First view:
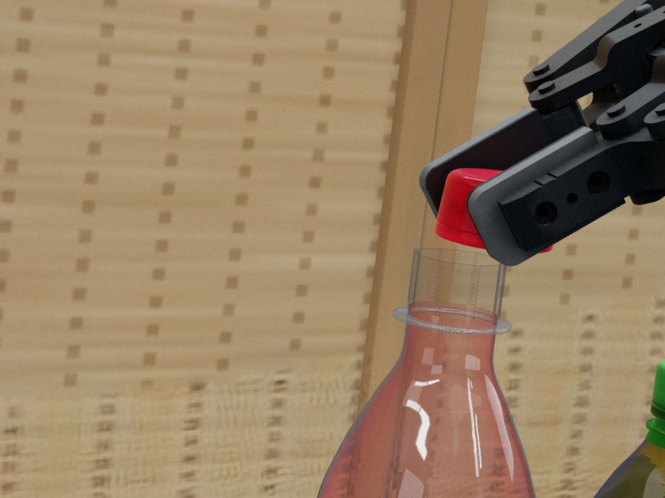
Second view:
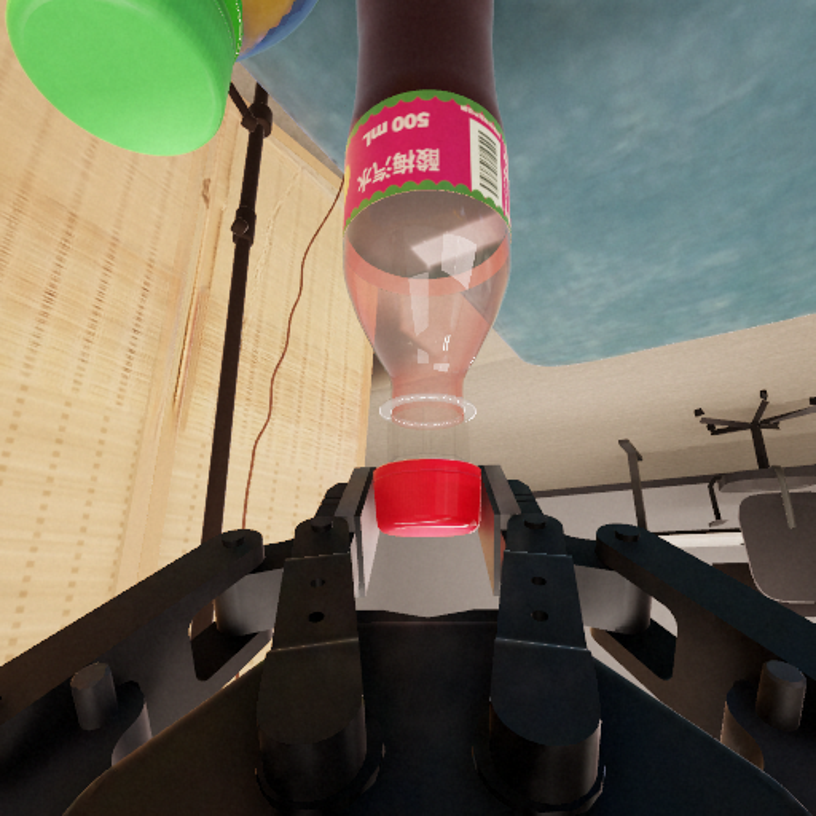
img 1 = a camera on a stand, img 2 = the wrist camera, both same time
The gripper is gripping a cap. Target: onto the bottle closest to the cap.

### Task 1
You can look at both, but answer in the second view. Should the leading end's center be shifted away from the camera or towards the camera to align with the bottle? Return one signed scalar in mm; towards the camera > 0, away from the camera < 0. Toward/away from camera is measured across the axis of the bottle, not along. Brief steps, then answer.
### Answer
The second view: leading end at [427, 471], bottle at [428, 463]
The first view: leading end at [493, 241], bottle at [459, 257]
Let g be the gap along the axis, d the offset away from the second view's camera, and s the offset to the right in the second view
s ≈ -0.3 mm
In the second view it looks 2.5 mm out along the axis: 0.97 g + 0.23 d = 2.5
In the first view it looks 8.4 mm across the axis (right is positive): -0.94 d + 0.35 s = 8.4
Solving: g = 4.7 mm, d = -9.0 mm
Answer: -9.0
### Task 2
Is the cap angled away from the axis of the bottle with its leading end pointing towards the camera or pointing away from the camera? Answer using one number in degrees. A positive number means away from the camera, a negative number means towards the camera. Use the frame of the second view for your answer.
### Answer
+1
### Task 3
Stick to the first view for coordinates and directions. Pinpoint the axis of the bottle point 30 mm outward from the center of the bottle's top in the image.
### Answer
[473, 145]
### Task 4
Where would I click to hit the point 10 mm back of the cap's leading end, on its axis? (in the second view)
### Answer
[427, 505]
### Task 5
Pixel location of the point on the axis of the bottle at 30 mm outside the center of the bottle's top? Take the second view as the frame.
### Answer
[428, 561]
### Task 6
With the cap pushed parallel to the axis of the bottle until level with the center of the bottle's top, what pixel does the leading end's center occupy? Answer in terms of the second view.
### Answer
[426, 456]
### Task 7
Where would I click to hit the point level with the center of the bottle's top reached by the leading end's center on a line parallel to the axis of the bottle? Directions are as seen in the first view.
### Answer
[491, 259]
